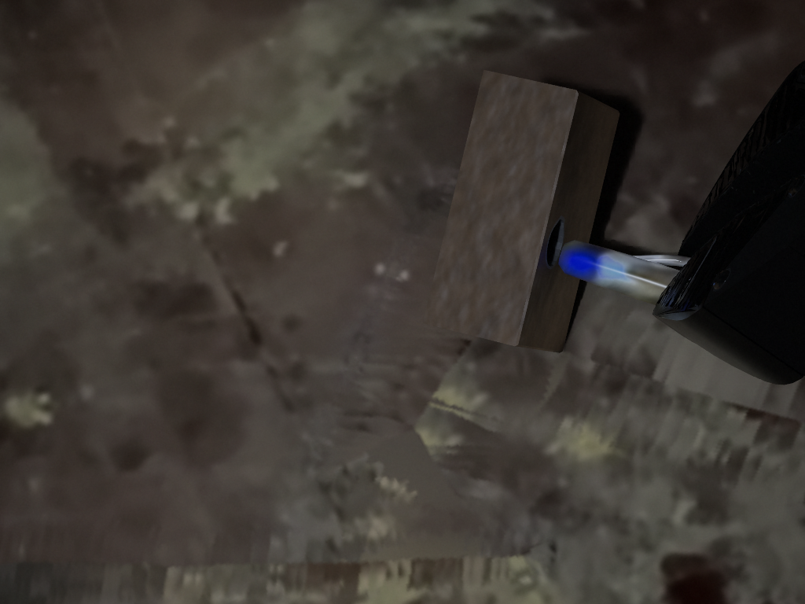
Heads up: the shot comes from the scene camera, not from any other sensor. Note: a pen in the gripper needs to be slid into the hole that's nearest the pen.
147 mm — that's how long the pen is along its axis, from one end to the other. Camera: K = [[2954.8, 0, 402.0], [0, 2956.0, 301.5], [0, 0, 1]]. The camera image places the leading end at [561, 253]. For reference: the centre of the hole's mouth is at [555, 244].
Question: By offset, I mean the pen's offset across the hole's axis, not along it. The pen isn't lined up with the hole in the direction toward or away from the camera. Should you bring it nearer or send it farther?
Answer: Nearer

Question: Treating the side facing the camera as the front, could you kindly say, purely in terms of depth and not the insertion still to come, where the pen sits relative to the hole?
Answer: Behind it

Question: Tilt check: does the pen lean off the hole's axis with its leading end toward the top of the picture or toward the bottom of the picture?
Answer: Up

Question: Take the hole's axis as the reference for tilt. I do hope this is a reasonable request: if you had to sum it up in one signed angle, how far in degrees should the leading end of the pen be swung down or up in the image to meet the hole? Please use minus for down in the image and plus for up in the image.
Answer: -5°

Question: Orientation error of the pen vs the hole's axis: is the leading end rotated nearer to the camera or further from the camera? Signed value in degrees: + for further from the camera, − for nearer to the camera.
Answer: -8
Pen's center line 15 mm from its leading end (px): [625, 274]
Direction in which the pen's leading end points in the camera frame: [-0.93, -0.31, 0.18]
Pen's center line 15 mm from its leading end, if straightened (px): [625, 268]
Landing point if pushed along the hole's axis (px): [555, 252]
